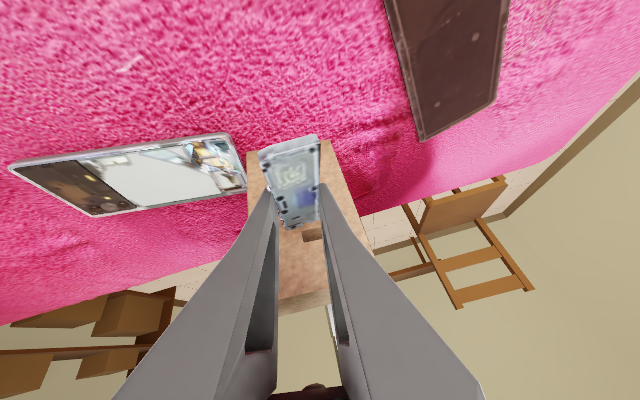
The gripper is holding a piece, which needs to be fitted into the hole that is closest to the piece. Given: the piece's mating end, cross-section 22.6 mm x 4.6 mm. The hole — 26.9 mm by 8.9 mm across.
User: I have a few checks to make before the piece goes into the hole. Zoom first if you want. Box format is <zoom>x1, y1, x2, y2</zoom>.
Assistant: <zoom>200, 80, 430, 310</zoom>
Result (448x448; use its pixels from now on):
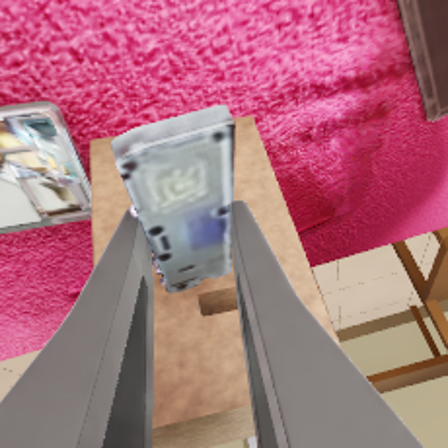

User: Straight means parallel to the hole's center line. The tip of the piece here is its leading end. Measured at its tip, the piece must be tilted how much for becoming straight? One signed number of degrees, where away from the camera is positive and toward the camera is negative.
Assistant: -6°

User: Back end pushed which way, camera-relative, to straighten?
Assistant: Away from the camera.

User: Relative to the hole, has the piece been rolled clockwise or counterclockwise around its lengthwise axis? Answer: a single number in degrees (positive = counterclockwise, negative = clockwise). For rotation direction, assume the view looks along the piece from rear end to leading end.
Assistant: +8

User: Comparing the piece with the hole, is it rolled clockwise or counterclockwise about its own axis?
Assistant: counterclockwise

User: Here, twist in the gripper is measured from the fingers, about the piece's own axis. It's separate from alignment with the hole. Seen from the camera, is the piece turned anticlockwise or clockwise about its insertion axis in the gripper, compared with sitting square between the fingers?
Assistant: Anticlockwise

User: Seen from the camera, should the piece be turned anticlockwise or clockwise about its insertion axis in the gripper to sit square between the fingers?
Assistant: Clockwise
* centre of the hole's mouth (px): (233, 298)
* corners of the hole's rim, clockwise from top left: (193, 295), (267, 280), (274, 302), (197, 318)
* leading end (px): (198, 279)
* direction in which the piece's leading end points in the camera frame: [0.00, 0.49, 0.87]
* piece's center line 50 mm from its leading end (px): (179, 184)

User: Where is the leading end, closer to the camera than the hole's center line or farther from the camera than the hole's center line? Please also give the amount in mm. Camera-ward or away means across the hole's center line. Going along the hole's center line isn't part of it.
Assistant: closer, 0.8 mm
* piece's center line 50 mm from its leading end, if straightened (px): (180, 165)
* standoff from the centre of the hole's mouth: 17.2 mm
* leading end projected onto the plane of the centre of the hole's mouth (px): (202, 303)
